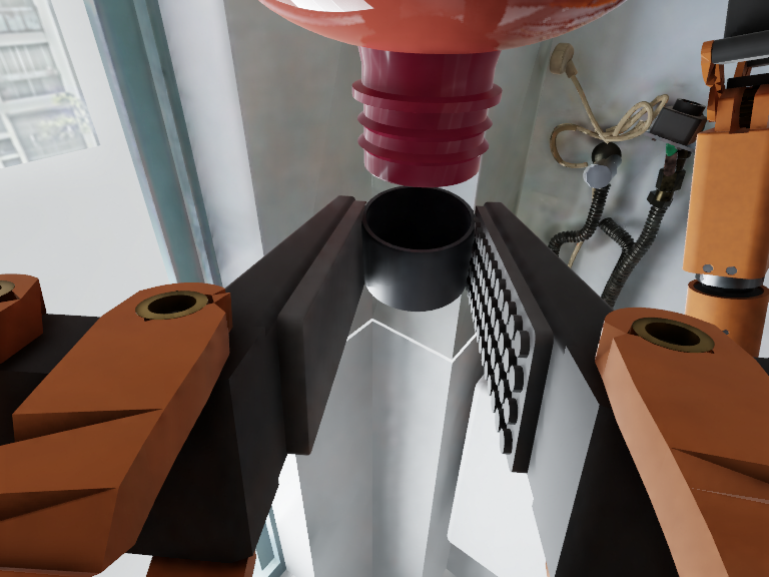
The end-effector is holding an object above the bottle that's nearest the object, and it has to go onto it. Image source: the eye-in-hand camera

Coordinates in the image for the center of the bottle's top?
(421, 166)
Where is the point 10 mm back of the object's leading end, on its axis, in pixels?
(416, 250)
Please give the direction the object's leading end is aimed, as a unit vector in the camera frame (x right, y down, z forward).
[0.00, -0.71, -0.71]
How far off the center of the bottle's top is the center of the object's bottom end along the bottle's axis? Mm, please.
13.7 mm
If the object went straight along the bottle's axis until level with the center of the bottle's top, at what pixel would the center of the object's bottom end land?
(422, 155)
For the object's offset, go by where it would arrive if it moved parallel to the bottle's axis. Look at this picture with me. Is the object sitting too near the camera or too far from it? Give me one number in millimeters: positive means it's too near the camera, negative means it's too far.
-7.0 mm
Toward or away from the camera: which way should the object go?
Toward the camera
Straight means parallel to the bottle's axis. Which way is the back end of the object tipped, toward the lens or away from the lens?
Away from the lens
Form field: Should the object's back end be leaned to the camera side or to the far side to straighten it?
The back end should be leaned 10° to the camera side.
